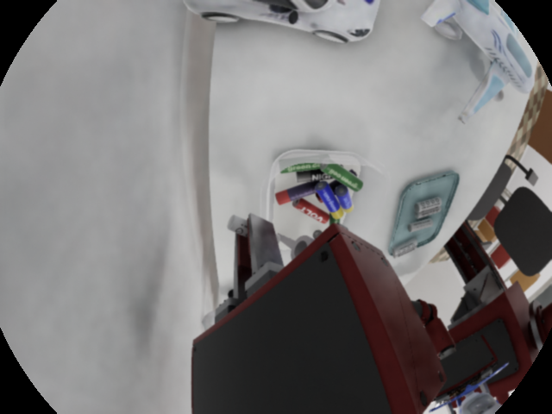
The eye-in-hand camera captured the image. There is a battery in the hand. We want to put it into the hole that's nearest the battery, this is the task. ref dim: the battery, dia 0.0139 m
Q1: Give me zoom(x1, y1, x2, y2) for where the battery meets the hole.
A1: zoom(210, 170, 340, 300)
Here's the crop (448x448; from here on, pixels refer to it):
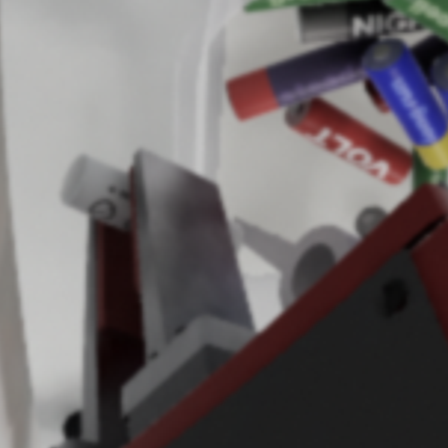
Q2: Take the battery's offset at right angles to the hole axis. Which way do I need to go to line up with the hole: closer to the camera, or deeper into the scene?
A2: Deeper into the scene.
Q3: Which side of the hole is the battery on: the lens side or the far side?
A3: the lens side
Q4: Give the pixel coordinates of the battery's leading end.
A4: x=232, y=247
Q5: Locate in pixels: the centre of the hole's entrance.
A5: x=312, y=273
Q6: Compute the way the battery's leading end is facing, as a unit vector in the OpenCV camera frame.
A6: [0.79, 0.41, 0.45]
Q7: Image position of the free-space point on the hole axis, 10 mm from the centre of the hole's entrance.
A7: x=288, y=264
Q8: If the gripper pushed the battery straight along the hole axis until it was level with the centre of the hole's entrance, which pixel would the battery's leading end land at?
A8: x=321, y=282
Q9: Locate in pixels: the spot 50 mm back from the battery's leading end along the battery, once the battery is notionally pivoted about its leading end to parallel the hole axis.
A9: x=72, y=180
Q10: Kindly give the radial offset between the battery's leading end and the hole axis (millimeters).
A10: 6.0 mm
